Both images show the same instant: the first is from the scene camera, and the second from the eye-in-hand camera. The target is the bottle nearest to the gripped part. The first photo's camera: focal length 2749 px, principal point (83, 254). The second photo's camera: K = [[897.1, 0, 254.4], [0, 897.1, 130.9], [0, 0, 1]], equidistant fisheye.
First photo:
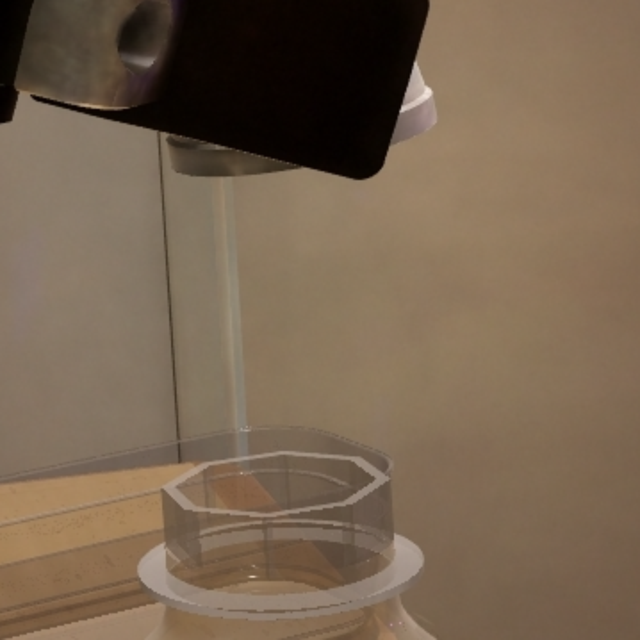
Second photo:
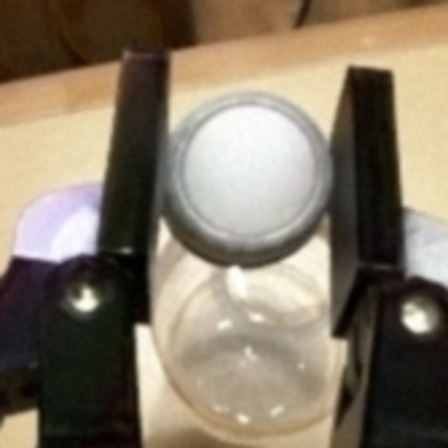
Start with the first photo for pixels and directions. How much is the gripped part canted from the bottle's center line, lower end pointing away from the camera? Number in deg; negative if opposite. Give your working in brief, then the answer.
Lower end at (303, 143)
10 mm back along its center line: (285, 56)
If it were straight, that would be at (298, 54)
The difference has a component of 0.3 px closer to the camera
At about 1.18 px/mm, that's 0.3 / 1.18 = 0.3 mm
Its back end leans asin(0.3 / 10) = 2° that way, so its lower end points farther from the camera
Answer: +2
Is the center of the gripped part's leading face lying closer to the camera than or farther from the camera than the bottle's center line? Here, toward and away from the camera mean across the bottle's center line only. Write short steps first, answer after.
The first photo: lower end at (303, 143), bottle at (274, 481)
The second photo: lower end at (245, 182), bottle at (287, 260)
Let g be the gap along the axis, d the offset away from the first photo's camera, and s the offset to the right in the first photo
s ≈ 5.3 mm
In the first photo it looks 36.9 mm out along the axis: 0.96 g + 0.28 d = 36.9
In the second photo it looks -11.3 mm across the axis (right is positive): -0.94 d - 0.34 s = -11.3
Solving: g = 35.5 mm, d = 10.1 mm
Answer: farther
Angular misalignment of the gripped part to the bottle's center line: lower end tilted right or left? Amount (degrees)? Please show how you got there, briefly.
Lower end at (303, 143)
10 mm back along its center line: (285, 56)
If it were straight, that would be at (298, 54)
The difference has a component of 13.3 px left
At about 9.15 px/mm, that's 13.3 / 9.15 = 1.5 mm
Its back end leans asin(1.5 / 10) = 9° that way, so its lower end points right
Answer: 9 degrees right
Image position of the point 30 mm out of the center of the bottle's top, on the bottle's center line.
(259, 212)
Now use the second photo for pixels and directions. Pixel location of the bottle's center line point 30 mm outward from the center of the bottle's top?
(302, 222)
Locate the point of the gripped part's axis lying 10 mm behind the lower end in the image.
(248, 171)
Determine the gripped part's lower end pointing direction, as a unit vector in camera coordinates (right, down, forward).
[-0.07, 0.21, 0.97]
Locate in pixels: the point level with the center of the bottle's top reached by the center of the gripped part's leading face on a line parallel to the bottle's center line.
(238, 234)
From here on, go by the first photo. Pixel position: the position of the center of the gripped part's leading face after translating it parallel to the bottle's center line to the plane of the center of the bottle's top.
(320, 454)
